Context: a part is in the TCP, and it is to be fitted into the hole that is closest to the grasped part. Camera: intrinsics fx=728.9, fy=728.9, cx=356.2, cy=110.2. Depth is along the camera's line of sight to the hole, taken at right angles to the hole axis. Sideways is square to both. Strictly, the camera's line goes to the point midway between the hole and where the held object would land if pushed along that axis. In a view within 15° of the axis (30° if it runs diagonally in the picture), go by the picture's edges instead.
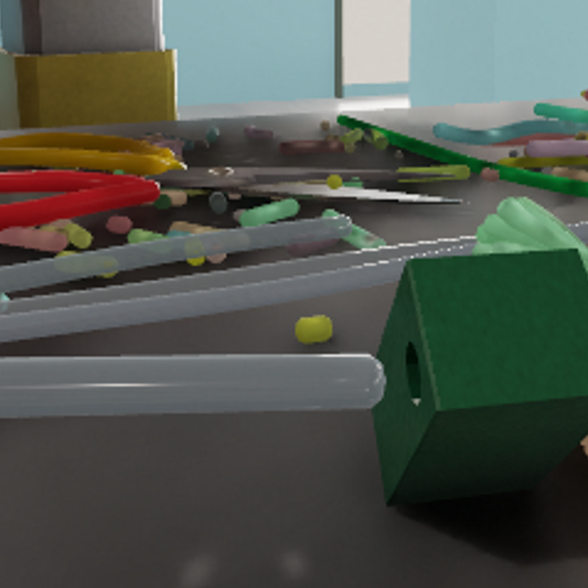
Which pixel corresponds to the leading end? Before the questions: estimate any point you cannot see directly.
(385, 380)
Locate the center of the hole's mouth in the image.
(413, 372)
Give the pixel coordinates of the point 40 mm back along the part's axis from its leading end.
(73, 386)
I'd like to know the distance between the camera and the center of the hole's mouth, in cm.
10.5 cm
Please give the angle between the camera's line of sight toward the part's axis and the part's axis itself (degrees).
78 degrees
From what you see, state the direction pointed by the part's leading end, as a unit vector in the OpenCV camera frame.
[0.98, 0.04, 0.17]
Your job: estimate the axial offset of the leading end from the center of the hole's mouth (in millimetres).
4 mm
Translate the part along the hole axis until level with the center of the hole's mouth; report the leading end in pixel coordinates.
(412, 377)
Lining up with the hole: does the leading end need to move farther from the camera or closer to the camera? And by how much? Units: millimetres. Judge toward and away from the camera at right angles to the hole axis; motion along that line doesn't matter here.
Closer, 1 mm
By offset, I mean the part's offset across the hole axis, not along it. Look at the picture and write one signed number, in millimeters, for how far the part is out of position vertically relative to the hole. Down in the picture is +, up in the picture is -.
+1 mm
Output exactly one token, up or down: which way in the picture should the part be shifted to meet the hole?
up
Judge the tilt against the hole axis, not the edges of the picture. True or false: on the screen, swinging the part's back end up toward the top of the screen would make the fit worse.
True
